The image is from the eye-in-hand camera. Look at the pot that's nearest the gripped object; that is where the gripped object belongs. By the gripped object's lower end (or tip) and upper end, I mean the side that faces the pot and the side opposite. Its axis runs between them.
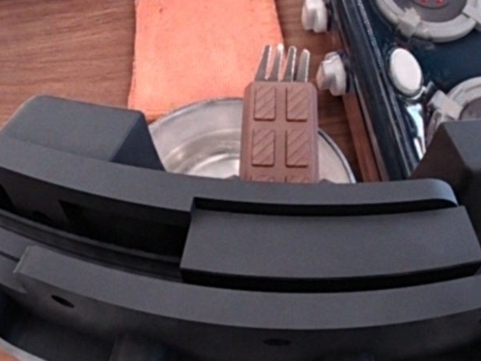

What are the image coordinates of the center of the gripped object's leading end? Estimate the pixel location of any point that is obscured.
[279, 155]
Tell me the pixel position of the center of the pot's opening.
[228, 209]
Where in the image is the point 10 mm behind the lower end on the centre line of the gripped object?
[280, 148]
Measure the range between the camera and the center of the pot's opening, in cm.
18.3 cm
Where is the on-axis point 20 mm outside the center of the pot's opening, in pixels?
[223, 202]
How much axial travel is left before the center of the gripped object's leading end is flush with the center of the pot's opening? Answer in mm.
Can't tell exactly when looking along the axis: roughly 0 to 19 mm. A look from the side would settle it.
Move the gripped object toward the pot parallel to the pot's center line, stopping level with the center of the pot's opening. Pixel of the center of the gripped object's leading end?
[279, 162]
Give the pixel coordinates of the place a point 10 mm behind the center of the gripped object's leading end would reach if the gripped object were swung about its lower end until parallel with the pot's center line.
[279, 148]
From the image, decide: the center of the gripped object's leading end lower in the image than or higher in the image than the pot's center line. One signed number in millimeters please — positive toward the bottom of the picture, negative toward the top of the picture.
-23
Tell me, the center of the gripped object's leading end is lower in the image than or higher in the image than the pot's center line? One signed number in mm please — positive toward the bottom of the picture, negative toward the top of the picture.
-23
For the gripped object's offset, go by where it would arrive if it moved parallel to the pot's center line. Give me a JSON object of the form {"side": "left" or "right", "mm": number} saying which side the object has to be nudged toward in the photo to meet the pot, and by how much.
{"side": "left", "mm": 23}
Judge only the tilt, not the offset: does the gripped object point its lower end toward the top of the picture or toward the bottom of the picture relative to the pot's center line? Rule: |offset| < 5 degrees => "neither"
neither
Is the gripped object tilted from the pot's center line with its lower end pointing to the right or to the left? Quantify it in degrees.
Left, 1.4 degrees
